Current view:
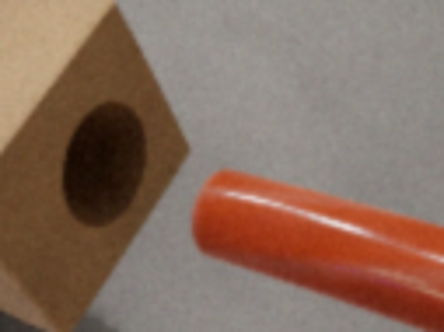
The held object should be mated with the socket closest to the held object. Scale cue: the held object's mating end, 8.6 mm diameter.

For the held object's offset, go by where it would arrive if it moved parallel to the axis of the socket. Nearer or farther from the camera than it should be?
farther
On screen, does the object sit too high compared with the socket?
No
